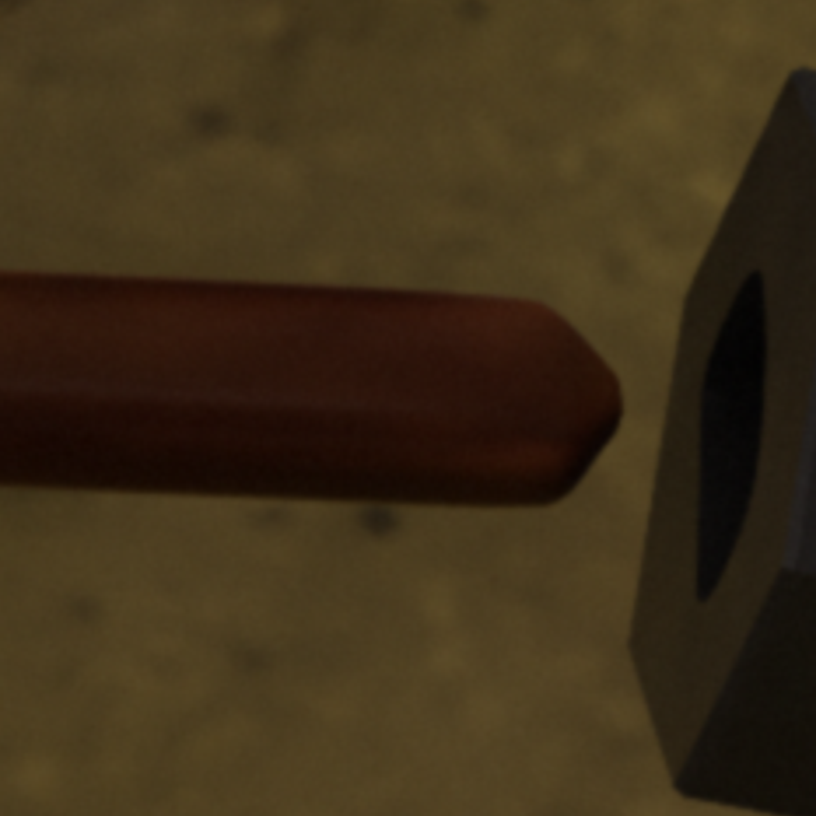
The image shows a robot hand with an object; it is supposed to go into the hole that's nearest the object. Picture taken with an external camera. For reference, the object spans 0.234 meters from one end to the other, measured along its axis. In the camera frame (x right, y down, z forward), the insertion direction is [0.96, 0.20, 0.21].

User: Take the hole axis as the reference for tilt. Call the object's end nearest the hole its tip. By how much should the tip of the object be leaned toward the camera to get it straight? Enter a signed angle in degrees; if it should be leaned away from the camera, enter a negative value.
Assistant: 3°
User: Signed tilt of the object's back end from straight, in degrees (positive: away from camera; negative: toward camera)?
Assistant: -3°
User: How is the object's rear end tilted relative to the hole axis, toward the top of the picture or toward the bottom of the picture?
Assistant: Down
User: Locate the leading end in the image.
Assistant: [618, 405]
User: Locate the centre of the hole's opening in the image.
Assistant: [732, 427]
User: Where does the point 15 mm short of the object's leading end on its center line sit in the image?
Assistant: [327, 392]
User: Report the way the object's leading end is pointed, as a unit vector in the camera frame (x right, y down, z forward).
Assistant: [0.96, 0.05, 0.26]
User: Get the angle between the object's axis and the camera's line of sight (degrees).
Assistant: 75
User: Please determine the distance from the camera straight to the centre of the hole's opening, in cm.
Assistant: 58.9 cm
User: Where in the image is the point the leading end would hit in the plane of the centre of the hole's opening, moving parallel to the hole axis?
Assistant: [731, 428]
